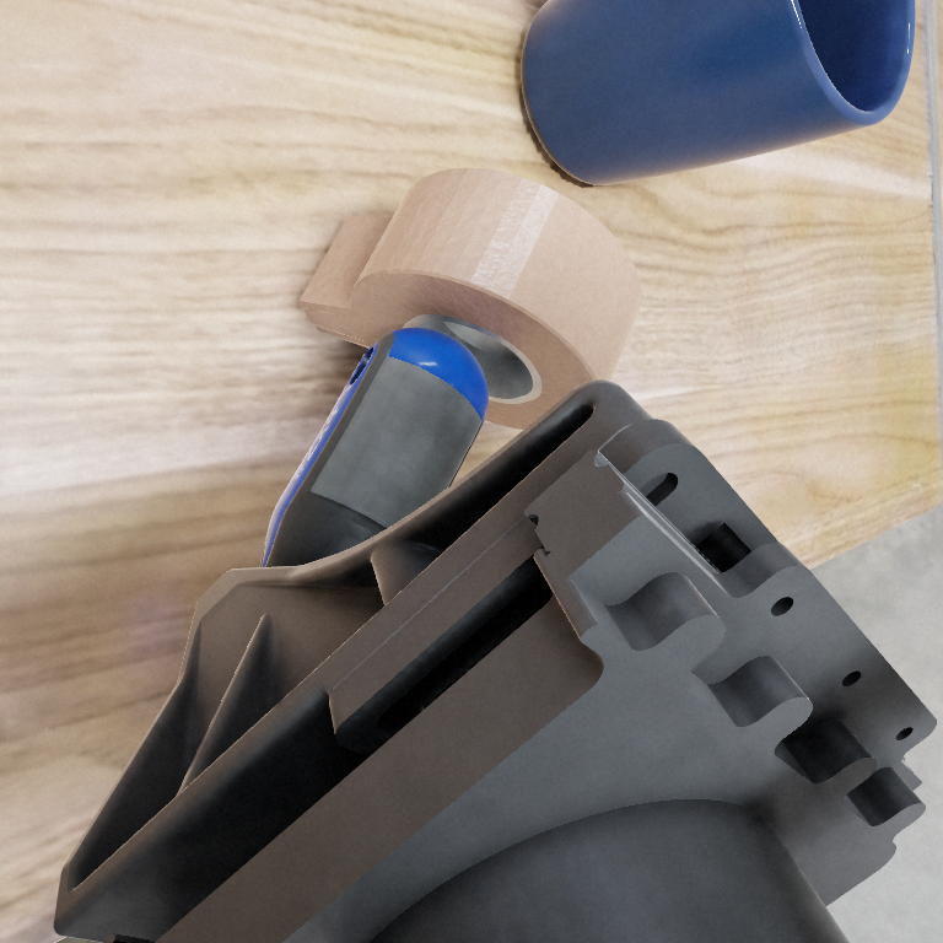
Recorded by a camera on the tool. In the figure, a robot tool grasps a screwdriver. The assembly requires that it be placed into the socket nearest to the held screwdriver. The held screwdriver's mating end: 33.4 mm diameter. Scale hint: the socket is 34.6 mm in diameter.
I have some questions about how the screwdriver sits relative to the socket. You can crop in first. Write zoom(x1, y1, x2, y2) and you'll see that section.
zoom(180, 70, 670, 560)
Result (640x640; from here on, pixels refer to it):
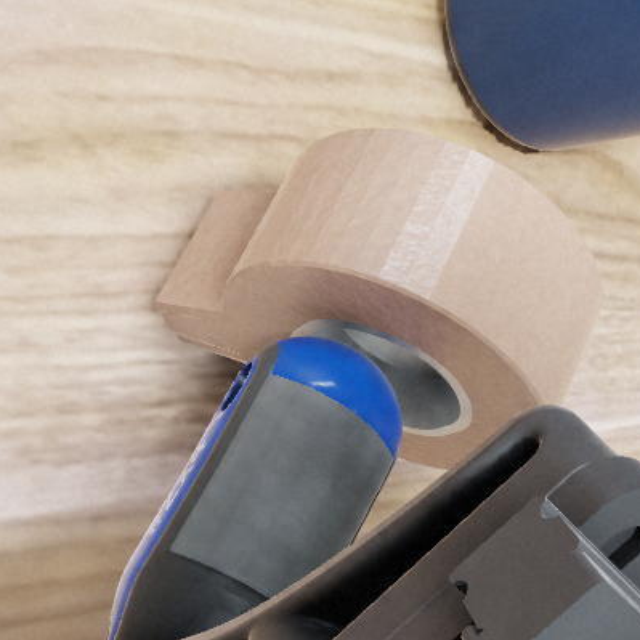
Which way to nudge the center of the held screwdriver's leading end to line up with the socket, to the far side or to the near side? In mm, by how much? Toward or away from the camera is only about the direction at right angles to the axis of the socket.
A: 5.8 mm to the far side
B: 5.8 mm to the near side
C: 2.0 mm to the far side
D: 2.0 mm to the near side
A
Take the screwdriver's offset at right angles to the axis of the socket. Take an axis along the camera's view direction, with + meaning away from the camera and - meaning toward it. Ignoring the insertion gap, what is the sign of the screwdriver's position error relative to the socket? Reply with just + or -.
-
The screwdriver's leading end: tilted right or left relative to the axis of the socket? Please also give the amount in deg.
2° right
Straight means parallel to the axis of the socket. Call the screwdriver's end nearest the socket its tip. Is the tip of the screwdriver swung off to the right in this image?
Yes.
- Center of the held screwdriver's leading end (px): [348, 359]
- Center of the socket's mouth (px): [380, 381]
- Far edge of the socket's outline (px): [363, 411]
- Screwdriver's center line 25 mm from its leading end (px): [291, 466]
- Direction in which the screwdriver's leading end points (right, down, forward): [0.42, -0.85, 0.31]
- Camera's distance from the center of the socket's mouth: 20.0 cm
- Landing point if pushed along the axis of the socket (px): [352, 353]
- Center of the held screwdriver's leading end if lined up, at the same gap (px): [377, 388]
